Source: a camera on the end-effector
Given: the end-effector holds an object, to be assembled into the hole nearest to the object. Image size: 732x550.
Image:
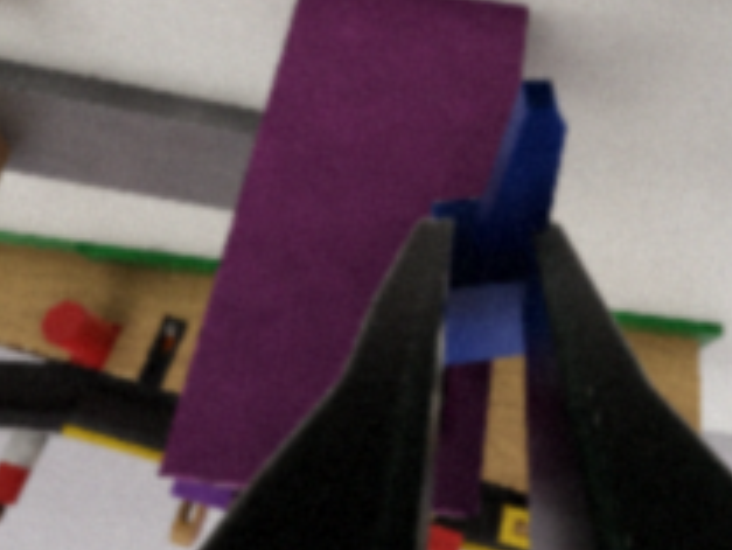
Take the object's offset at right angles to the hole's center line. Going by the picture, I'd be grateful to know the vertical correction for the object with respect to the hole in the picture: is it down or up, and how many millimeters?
Down, 7 mm

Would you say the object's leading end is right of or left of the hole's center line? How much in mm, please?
11 mm right

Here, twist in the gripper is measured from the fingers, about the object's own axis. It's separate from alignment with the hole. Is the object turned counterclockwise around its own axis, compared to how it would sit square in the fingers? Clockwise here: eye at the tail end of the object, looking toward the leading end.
Yes

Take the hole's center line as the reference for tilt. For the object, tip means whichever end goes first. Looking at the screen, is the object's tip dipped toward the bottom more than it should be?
Yes

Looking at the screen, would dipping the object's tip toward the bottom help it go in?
No

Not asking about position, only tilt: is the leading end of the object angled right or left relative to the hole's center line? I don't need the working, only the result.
Right

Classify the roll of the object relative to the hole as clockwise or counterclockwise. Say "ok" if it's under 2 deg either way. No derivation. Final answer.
Counterclockwise

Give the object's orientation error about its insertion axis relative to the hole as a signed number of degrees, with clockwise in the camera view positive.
-13°

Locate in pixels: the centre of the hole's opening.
(407, 376)

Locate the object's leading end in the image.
(483, 319)

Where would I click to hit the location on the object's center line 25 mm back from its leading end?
(488, 245)

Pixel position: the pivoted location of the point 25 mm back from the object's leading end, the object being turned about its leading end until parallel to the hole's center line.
(503, 279)

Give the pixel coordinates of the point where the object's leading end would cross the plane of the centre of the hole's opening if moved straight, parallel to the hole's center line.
(476, 331)

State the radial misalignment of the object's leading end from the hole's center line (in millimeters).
13

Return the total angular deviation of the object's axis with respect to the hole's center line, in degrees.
11
